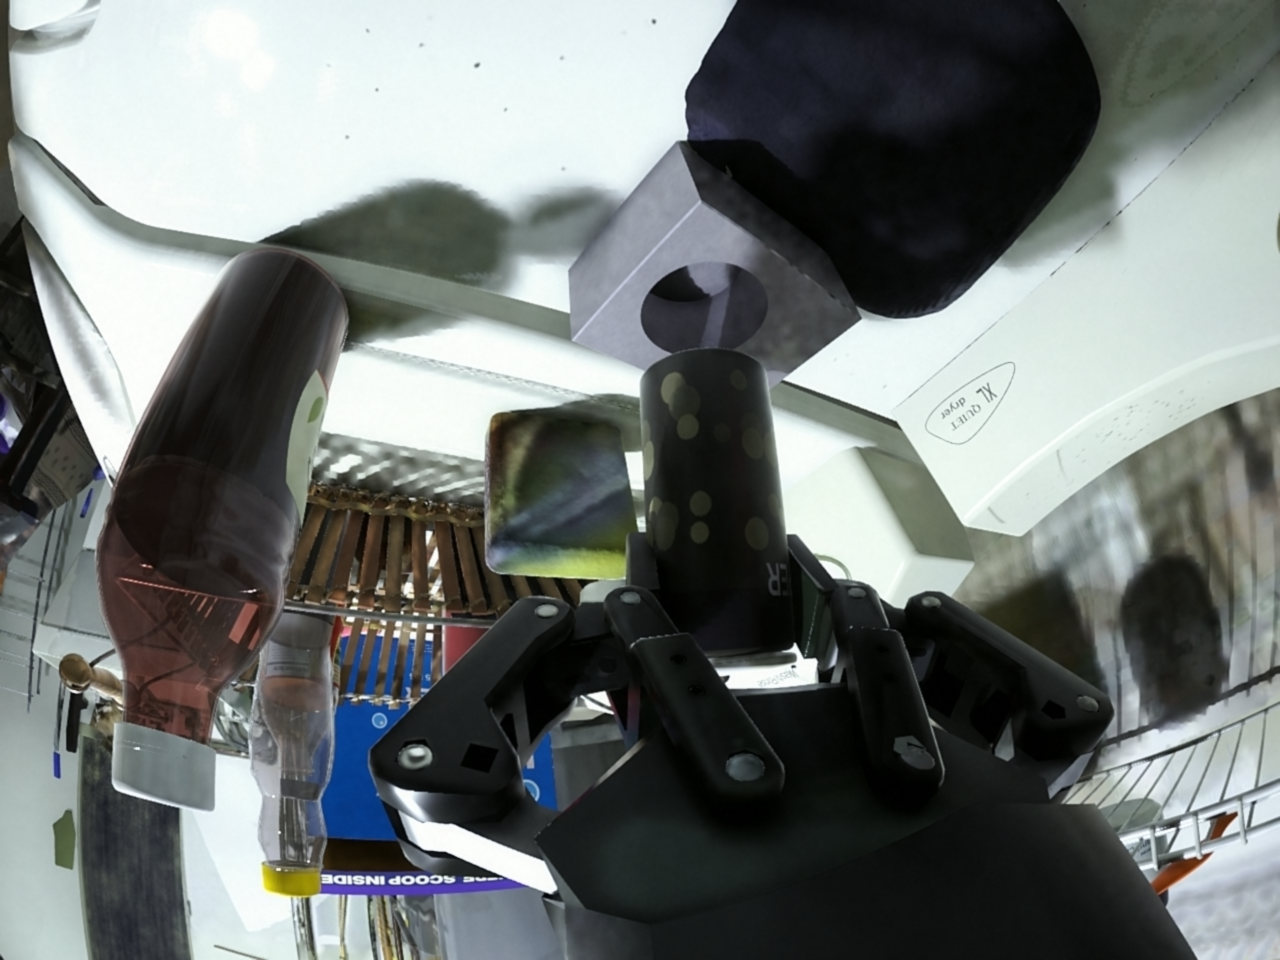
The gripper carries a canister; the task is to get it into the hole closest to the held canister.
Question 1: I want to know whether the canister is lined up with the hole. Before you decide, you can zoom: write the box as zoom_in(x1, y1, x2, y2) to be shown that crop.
zoom_in(410, 170, 980, 740)
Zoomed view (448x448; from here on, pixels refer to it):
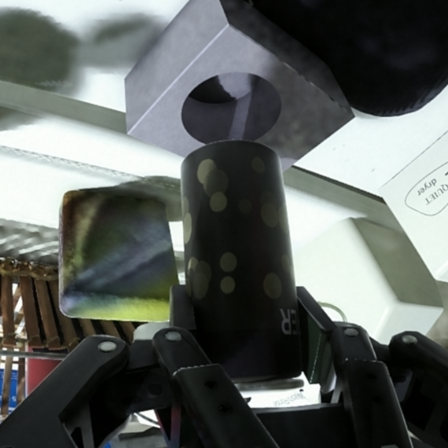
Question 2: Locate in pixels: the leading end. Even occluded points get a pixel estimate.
(229, 161)
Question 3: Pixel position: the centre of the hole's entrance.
(232, 112)
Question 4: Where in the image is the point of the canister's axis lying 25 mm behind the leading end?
(236, 219)
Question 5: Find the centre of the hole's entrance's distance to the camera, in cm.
20.0 cm
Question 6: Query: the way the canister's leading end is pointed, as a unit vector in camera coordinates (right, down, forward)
[-0.06, -0.96, 0.28]
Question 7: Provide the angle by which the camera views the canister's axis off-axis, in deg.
64
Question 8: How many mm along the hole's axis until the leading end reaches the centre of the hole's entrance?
27.7 mm
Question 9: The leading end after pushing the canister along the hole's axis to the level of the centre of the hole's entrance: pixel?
(218, 115)
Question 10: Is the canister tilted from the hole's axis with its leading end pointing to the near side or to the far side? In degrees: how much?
14° to the near side
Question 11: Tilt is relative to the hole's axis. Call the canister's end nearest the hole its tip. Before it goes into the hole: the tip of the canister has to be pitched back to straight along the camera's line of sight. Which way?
Away from the lens
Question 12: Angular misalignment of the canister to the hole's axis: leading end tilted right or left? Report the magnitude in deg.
6° right
